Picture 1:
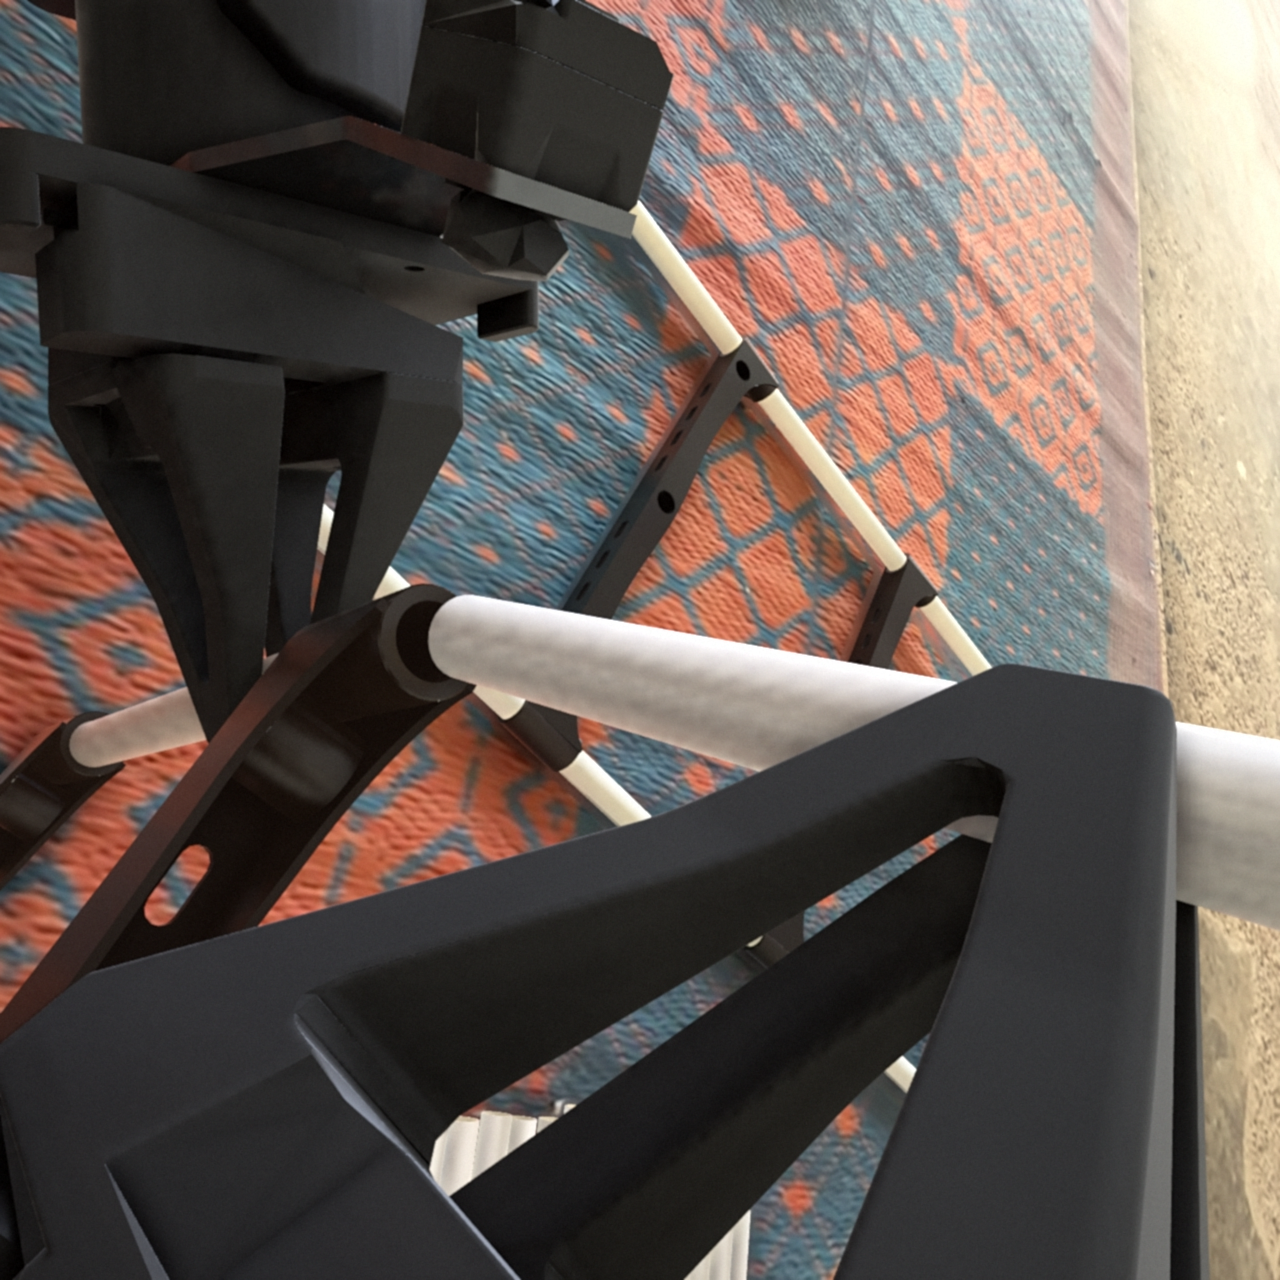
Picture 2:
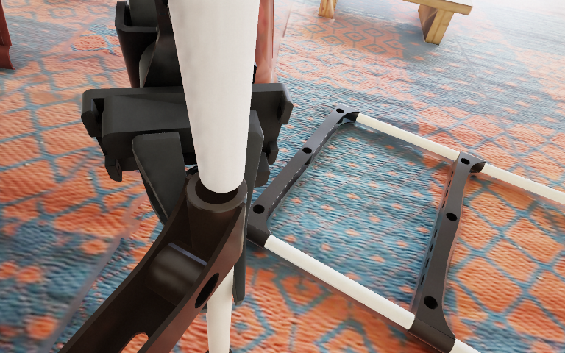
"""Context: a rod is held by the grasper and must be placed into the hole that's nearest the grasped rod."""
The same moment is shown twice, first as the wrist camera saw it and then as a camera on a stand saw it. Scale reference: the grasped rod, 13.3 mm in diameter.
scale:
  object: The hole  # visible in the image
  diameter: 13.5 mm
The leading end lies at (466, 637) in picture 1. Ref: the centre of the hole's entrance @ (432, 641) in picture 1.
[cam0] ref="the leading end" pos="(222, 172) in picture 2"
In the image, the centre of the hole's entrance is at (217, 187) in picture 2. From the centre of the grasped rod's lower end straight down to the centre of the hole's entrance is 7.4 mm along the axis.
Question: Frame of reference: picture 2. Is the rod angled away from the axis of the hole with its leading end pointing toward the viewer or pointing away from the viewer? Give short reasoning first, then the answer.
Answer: If it were straight, the rod would be seen about 44° from end-on
It's seen about 27° from end-on
Its back end leans 44 - 27 = 17° toward the viewer, so its leading end points away from the viewer
=> away

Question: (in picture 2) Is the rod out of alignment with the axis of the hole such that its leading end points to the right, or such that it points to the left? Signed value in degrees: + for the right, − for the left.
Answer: +2
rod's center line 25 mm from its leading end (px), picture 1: (560, 660)
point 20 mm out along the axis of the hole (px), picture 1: (505, 618)
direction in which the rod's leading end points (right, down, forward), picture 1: [-0.66, -0.13, 0.74]
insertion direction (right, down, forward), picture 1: [-0.69, 0.17, 0.70]
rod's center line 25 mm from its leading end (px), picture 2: (219, 124)
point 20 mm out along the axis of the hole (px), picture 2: (216, 139)
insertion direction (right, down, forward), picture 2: [-0.14, 0.69, 0.71]
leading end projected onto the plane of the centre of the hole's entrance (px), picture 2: (221, 188)
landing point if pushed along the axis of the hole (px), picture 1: (440, 644)

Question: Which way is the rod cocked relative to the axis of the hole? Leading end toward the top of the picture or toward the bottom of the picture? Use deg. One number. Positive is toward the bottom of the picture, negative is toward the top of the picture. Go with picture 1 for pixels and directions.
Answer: -16
